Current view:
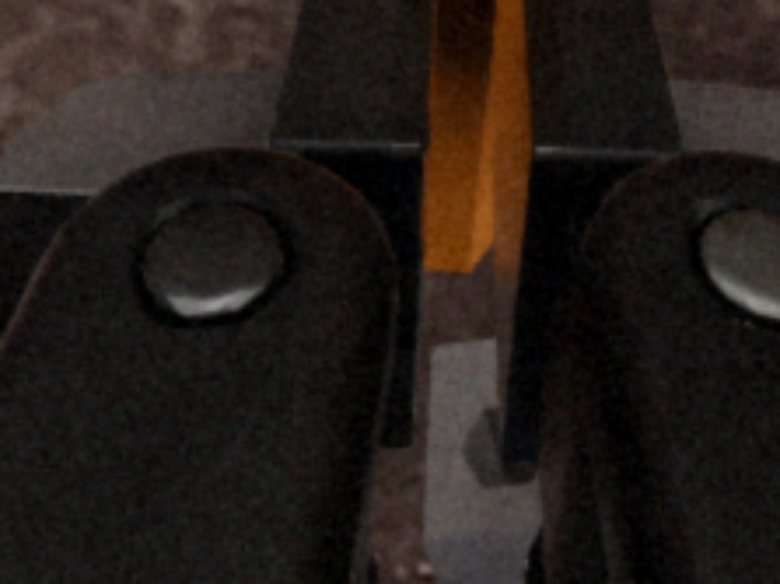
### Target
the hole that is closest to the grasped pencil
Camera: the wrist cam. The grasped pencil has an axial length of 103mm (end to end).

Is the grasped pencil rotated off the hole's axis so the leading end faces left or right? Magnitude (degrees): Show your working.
Leading end at (448, 239)
20 mm back along its center line: (462, 61)
If it were straight, that would be at (394, 63)
The difference has a component of 65.0 px right
At about 12.69 px/mm, that's 65.0 / 12.69 = 5.1 mm
Its rear end leans asin(5.1 / 20) = 15° that way, so its leading end points left
Final answer: Left, 15°

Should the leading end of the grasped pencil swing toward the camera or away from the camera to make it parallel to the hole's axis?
Toward

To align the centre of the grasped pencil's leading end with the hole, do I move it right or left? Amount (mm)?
Left, 0.3 mm

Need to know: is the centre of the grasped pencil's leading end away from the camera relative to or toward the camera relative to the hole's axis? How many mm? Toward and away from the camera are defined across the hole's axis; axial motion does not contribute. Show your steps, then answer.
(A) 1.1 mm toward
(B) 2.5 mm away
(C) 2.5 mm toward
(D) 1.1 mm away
Leading end at (448, 239), hole at (506, 444)
Gap along the axis ≈ 32.7 mm
Pushed straight in, it lands at (516, 464)
Its miss has a component of 22.2 px toward the camera
Scale that way ≈ 9.0 px/mm
Offset = 22.2 / 9.0 = 2.5 mm
Final answer: C

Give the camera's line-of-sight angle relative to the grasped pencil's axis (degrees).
42°
